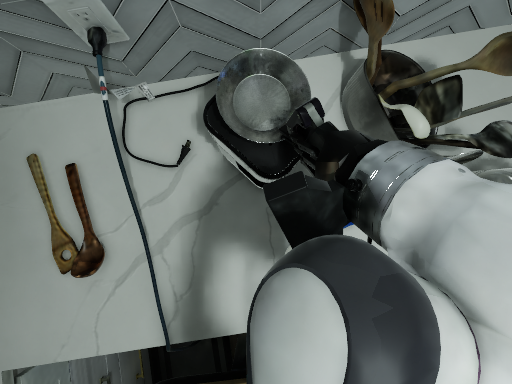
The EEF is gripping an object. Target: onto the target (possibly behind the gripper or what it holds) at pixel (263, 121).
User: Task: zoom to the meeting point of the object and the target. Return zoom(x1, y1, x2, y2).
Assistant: zoom(130, 0, 410, 280)
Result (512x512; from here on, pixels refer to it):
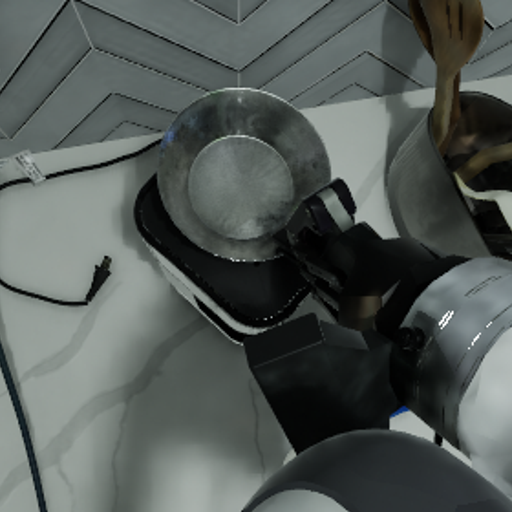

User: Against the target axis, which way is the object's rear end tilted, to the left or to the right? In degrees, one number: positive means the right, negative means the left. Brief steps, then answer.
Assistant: Lower end at (240, 188)
30 mm back along its center line: (245, 173)
If it were straight, that would be at (240, 173)
The difference has a component of 4.3 px to the right
At about 1.32 px/mm, that's 4.3 / 1.32 = 3.3 mm
Its rear end leans asin(3.3 / 30) = 6° that way, so its lower end points to the left
So: 6

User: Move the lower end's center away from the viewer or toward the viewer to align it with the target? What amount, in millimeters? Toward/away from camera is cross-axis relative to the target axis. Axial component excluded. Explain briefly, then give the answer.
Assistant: Lower end at (240, 188), target at (243, 221)
Gap along the axis ≈ 20.8 mm
Pushed straight on, it lands at (240, 197)
Its miss has a component of 23.9 px away from the viewer
Scale that way ≈ 1.15 px/mm
Offset = 23.9 / 1.15 = 20.8 mm
So: toward, 20.8 mm
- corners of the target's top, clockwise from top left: (225, 107), (363, 224), (261, 340), (123, 219)
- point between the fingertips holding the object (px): (285, 236)
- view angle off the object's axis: 23 degrees
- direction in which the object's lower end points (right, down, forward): [-0.10, 0.09, 0.99]
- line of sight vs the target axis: 18 degrees
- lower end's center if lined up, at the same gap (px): (243, 213)
